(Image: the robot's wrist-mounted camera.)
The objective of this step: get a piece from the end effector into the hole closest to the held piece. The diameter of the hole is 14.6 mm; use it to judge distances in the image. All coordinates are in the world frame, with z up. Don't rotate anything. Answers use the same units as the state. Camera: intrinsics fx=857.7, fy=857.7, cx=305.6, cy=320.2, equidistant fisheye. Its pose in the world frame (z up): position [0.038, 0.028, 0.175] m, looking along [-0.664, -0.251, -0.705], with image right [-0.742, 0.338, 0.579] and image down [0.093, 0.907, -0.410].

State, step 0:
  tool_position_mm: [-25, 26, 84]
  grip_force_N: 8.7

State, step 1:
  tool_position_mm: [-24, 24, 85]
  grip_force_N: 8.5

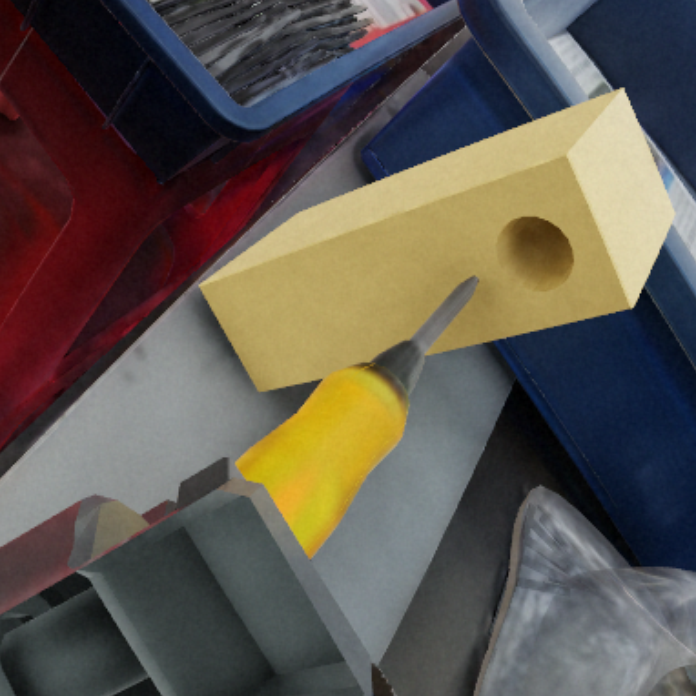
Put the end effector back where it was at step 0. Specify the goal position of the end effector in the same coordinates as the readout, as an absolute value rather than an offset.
[-25, 26, 84]
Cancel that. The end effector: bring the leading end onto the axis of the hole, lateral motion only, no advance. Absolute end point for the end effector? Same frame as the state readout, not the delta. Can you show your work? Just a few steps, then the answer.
Now at [-24, 24, 85]
Move by [-1, 2, 11]
x: -24 - 1 = -25
y: 24 + 2 = 26
z: 85 + 11 = 96
Final answer: [-25, 26, 96]
